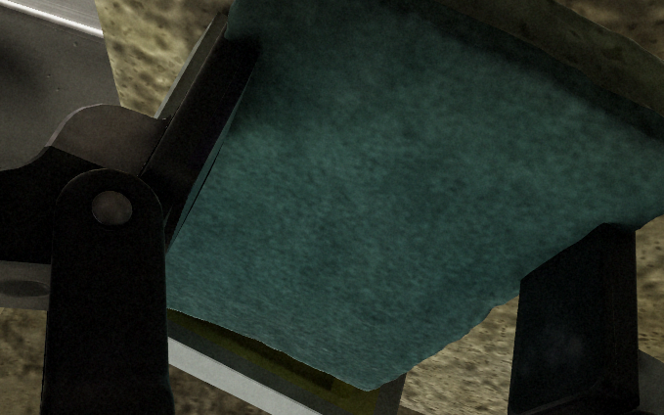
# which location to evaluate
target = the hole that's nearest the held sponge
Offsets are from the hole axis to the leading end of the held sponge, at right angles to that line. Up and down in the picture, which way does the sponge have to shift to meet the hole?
Up
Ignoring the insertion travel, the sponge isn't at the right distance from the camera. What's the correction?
Move it farther from the camera.
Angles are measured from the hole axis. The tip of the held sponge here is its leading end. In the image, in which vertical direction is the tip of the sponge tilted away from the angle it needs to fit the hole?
Down
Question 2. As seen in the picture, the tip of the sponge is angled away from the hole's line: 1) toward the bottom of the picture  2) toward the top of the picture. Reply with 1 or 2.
1
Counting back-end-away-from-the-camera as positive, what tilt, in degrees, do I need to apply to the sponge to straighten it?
3.0 degrees
